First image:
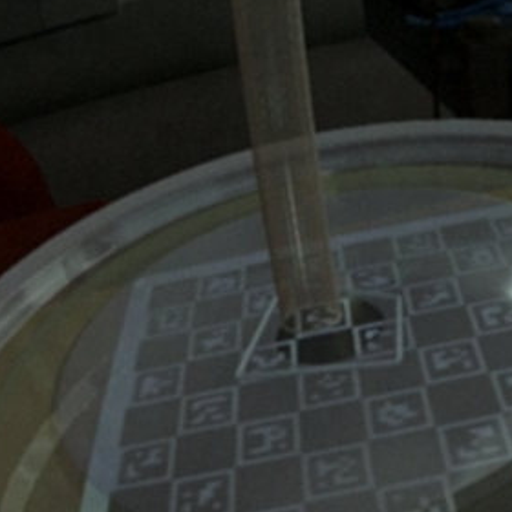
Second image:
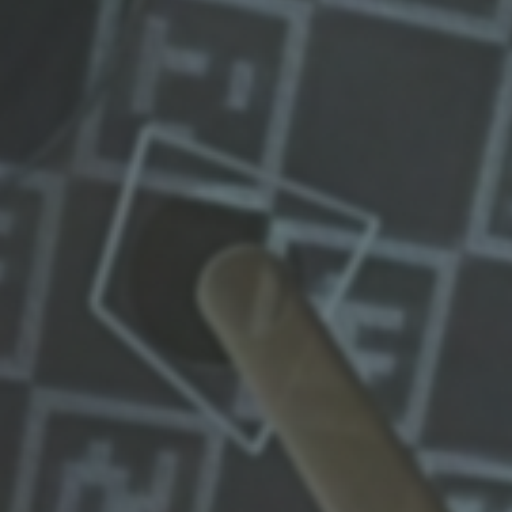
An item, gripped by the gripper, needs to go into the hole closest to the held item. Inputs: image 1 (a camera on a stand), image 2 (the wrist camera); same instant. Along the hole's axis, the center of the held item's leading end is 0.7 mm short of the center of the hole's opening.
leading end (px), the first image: (311, 319)
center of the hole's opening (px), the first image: (313, 324)
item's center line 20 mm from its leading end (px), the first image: (280, 120)
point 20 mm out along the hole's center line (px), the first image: (272, 136)
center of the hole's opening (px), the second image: (242, 290)
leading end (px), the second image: (246, 291)
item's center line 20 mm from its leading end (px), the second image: (328, 421)
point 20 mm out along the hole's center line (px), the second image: (345, 385)
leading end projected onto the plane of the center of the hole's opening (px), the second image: (243, 288)
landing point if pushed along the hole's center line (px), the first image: (313, 325)
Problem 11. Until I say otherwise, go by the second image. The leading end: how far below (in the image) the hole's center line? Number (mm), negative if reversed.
-0.1
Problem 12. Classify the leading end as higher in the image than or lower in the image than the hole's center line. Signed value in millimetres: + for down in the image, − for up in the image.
-0.1
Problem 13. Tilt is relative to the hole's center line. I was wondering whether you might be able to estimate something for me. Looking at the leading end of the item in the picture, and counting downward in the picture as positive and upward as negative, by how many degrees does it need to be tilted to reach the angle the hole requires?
+5.2°
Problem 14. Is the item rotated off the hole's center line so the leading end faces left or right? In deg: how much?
right, 4.0°
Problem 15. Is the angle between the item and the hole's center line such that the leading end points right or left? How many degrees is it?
right, 4.0°
